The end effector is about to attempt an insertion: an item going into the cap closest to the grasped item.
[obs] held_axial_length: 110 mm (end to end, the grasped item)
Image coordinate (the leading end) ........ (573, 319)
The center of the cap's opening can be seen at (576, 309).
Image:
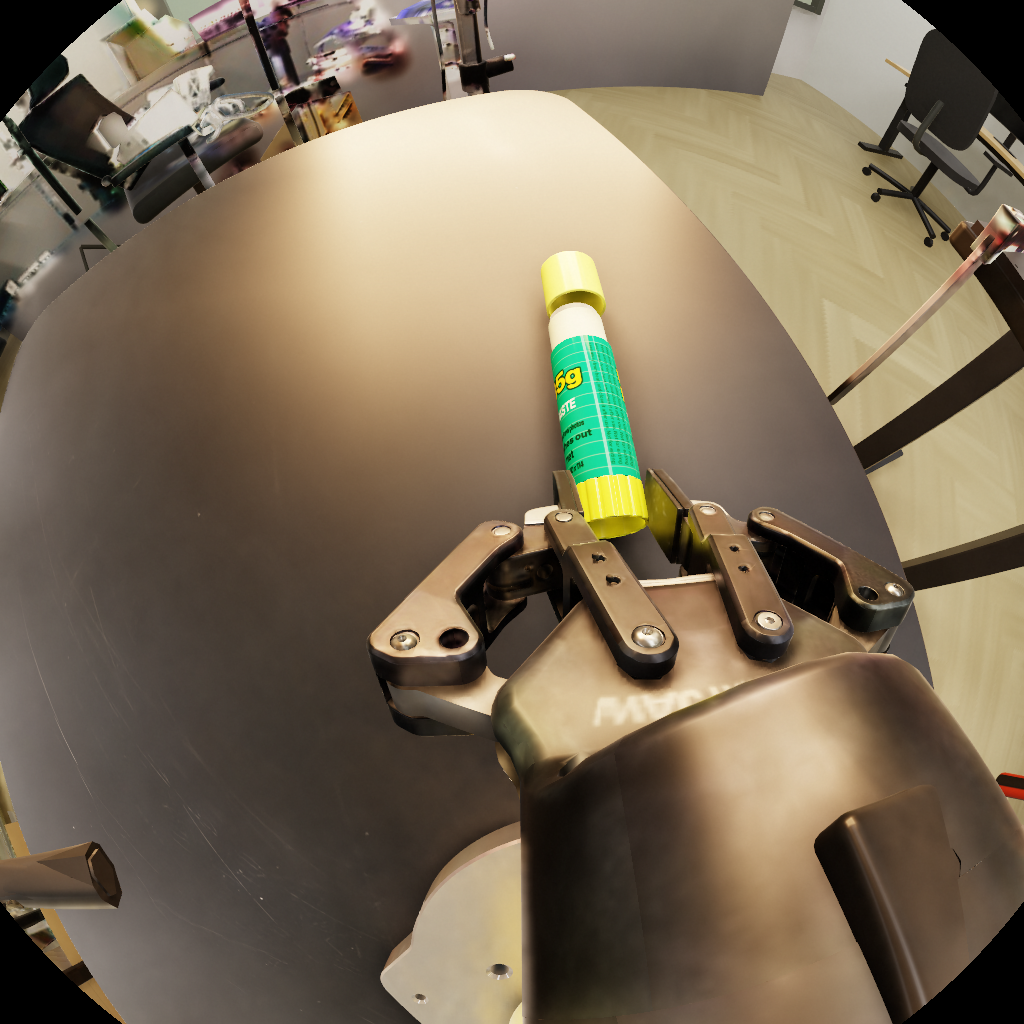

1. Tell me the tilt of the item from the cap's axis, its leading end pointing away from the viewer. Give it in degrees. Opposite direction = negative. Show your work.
Leading end at (573, 319)
50 mm back along its center line: (590, 399)
If it were straight, that would be at (589, 403)
The difference has a component of 4.1 px toward the viewer
At about 1.05 px/mm, that's 4.1 / 1.05 = 3.9 mm
Its back end leans asin(3.9 / 50) = 4° that way, so its leading end points away from the viewer
Final answer: 4

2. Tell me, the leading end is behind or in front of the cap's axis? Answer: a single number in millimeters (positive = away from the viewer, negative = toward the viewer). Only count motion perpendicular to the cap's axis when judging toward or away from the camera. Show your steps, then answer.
Leading end at (573, 319), cap at (576, 309)
Gap along the axis ≈ 3.8 mm
Pushed straight in, it lands at (572, 313)
Its miss has a component of 3.6 px away from the viewer
Scale that way ≈ 1.24 px/mm
Offset = 3.6 / 1.24 = 2.9 mm
Final answer: 2.9

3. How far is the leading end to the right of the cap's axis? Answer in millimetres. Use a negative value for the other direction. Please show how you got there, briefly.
Leading end at (573, 319), cap at (576, 309)
Gap along the axis ≈ 3.8 mm
Pushed straight in, it lands at (572, 313)
Its miss has a component of 4.8 px to the left
Scale that way ≈ 1.97 px/mm
Offset = 4.8 / 1.97 = 2.4 mm
Final answer: -2.4

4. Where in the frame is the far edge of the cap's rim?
(579, 325)

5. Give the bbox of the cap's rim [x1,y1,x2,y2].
[549, 291, 603, 325]

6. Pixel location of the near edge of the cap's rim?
(572, 291)

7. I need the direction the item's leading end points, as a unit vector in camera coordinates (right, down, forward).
[-0.07, -0.94, 0.34]

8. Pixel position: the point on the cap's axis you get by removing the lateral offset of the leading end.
(577, 314)

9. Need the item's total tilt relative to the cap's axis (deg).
4
